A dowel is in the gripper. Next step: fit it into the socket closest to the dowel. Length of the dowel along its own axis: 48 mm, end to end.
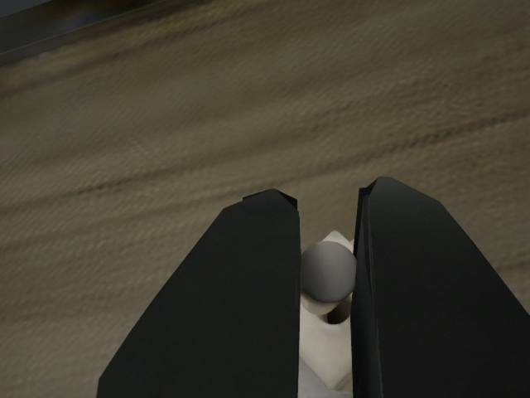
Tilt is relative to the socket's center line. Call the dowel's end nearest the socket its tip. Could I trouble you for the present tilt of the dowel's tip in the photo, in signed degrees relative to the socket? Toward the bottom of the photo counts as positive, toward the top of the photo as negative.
-8°
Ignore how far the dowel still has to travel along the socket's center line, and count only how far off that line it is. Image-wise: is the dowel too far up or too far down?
Too far up
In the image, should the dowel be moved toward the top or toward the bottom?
Bottom
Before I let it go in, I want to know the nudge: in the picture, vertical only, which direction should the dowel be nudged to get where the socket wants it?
Down
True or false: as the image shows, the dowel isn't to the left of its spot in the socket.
False
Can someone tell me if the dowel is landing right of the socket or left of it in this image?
It's landing left of it.
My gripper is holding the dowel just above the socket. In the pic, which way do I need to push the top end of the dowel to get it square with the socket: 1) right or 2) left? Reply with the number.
2
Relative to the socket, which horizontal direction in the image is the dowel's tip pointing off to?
Left
